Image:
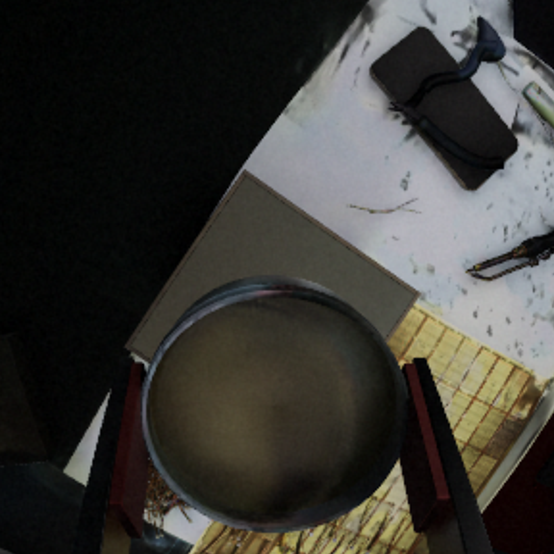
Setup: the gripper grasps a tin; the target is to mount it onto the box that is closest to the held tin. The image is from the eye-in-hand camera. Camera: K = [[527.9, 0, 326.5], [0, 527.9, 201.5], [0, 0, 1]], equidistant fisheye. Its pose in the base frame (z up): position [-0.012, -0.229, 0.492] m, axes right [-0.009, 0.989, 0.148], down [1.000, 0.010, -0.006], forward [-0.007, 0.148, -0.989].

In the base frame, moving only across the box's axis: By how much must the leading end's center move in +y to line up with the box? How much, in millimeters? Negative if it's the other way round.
8
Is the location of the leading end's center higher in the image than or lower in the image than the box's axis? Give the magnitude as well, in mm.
higher, 16 mm
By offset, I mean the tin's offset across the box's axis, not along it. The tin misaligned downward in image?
No
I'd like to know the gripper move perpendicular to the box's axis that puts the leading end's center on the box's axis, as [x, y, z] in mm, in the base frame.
[16.4, 8.5, 0.0]
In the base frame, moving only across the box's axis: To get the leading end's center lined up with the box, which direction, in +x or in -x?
+x
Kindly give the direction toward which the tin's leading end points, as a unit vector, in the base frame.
[0.00, 0.01, -1.00]
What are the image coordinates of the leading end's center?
(271, 386)
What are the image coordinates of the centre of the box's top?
(273, 322)
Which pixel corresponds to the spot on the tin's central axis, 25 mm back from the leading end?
(275, 418)
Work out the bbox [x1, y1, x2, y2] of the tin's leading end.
[158, 274, 384, 484]
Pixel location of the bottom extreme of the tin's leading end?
(275, 484)
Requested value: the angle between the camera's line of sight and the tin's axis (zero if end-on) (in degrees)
20°
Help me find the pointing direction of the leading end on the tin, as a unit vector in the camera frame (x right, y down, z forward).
[-0.13, 0.00, 0.99]
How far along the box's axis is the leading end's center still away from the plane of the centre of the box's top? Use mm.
Hard to tell when looking along the axis: roughly 138 to 171 mm. A side view would settle it.
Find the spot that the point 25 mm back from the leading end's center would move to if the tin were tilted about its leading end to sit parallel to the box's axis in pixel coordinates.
(276, 418)
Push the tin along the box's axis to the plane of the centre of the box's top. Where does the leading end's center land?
(259, 296)
